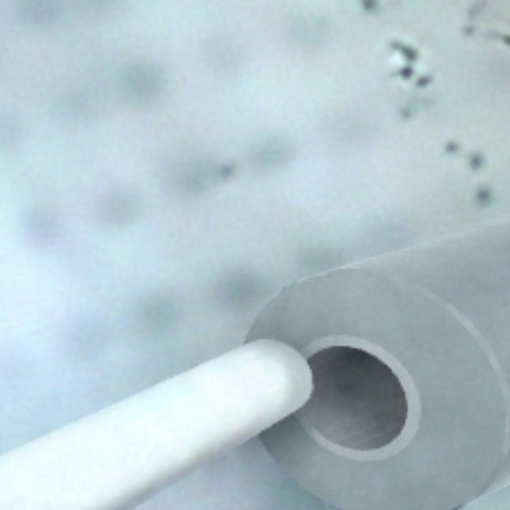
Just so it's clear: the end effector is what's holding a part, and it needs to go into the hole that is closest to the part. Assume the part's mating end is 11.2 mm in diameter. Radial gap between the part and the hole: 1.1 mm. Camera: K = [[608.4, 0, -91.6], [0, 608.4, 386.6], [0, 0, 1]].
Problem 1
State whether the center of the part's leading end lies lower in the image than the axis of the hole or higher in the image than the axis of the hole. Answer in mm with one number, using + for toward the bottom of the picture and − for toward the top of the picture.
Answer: -6
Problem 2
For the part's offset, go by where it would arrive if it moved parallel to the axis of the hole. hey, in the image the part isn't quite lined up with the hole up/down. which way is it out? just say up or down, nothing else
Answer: up
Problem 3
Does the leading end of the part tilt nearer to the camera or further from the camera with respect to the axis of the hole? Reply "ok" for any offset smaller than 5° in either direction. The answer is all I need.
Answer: ok
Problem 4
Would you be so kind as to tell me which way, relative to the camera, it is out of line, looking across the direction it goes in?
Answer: Away from the camera
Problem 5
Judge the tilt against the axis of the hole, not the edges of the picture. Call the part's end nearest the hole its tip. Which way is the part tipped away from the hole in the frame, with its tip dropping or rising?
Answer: rising
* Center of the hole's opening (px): x=347, y=398
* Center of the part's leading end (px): x=279, y=371
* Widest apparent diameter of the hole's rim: 119 px
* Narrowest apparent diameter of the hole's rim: 96 px
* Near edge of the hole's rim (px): x=400, y=381
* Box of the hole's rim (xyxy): [296, 345, 407, 450]
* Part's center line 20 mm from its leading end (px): x=166, y=432
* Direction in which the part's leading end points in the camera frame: [0.87, -0.37, 0.33]
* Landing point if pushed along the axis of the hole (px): x=303, y=363
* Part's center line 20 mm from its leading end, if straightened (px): x=156, y=414
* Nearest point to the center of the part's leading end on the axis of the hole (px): x=323, y=407
